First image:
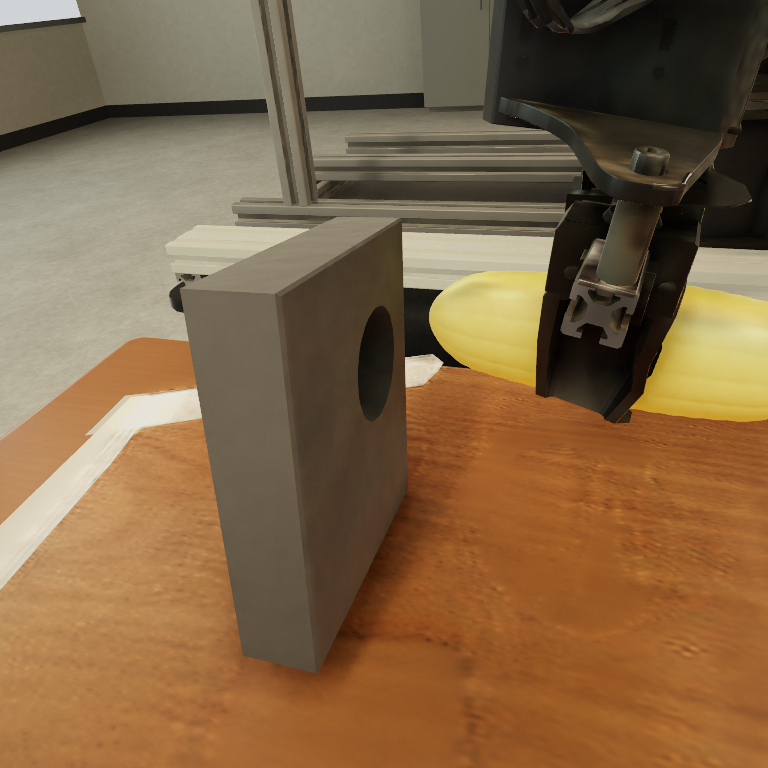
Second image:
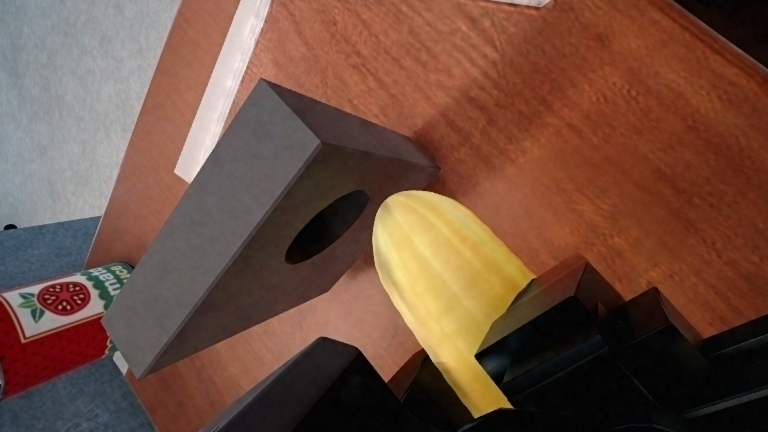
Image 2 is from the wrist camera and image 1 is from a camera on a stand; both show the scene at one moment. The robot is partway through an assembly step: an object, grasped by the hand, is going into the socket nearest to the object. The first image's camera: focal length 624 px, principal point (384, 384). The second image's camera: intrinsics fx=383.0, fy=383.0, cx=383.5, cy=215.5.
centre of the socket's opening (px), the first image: (377, 363)
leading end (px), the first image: (430, 312)
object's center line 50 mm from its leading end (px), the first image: (622, 341)
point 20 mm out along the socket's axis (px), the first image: (454, 370)
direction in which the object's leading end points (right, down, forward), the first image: [-0.93, -0.18, 0.33]
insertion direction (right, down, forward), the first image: [-0.95, -0.09, 0.29]
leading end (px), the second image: (386, 199)
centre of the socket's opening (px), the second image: (329, 227)
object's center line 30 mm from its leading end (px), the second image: (471, 299)
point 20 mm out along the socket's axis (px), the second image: (376, 281)
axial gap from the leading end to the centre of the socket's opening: 9.1 mm
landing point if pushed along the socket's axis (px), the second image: (362, 173)
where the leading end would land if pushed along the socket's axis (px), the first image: (398, 310)
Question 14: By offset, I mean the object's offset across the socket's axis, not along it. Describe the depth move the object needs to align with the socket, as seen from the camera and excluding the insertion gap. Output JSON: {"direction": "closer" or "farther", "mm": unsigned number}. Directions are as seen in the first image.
{"direction": "closer", "mm": 16.1}
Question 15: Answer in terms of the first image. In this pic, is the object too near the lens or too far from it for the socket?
Too far
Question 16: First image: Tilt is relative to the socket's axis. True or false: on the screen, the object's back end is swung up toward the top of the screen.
False
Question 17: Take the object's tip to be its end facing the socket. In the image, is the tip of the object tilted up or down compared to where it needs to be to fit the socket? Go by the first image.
up
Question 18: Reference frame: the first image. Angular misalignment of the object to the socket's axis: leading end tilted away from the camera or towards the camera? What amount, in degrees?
away, 2.9°
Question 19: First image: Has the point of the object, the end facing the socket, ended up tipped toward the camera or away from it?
Away from it
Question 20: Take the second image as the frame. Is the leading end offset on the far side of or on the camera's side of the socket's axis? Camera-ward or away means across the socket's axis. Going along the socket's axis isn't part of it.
camera's side
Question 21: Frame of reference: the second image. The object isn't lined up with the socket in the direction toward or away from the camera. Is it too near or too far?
Too near
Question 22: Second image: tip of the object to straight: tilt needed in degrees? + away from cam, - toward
+5.1°
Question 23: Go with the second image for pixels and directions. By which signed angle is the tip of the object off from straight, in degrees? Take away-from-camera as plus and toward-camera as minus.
-5.1°
